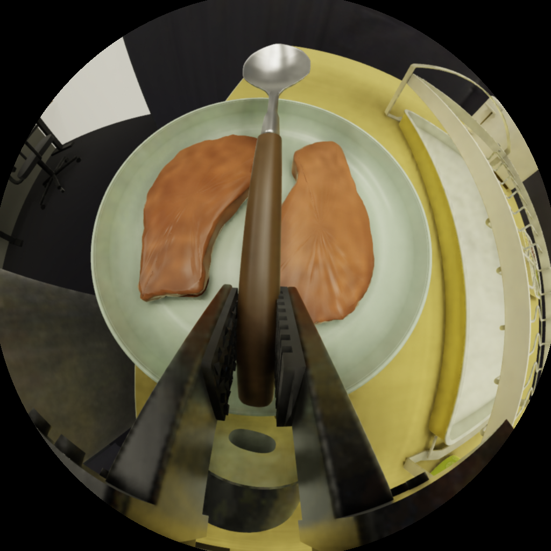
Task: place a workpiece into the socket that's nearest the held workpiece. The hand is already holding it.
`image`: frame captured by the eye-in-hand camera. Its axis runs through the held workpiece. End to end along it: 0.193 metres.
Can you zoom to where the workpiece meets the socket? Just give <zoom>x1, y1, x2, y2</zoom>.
<zoom>100, 200, 370, 470</zoom>
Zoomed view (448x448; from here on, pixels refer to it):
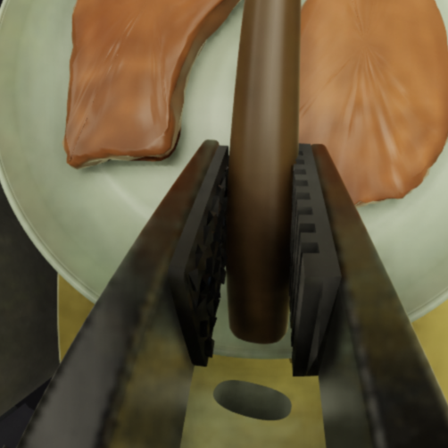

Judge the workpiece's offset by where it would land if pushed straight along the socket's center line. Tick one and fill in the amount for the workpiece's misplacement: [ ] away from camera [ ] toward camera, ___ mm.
Away from camera, 2.3 mm

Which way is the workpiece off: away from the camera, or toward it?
away

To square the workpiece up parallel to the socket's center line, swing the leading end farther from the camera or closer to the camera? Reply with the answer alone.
closer

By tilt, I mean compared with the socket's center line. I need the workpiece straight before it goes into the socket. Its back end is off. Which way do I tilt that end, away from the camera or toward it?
Away from the camera.

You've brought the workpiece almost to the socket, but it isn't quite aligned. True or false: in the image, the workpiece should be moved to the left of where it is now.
False

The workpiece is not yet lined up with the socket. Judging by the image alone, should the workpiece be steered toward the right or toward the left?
Toward the right

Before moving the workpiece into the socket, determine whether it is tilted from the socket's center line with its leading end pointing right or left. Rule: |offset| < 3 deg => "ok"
right

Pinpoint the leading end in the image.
(258, 336)

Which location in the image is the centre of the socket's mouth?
(252, 399)

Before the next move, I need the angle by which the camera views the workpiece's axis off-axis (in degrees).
53 deg

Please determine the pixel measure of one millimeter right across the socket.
4.3

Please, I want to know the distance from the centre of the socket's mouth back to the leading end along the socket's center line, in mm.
16.6 mm

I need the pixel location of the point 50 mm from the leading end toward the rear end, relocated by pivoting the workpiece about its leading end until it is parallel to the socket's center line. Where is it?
(308, 125)

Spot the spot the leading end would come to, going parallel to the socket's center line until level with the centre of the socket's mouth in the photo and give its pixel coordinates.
(244, 392)

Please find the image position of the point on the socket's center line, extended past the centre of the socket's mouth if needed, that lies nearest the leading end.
(267, 342)
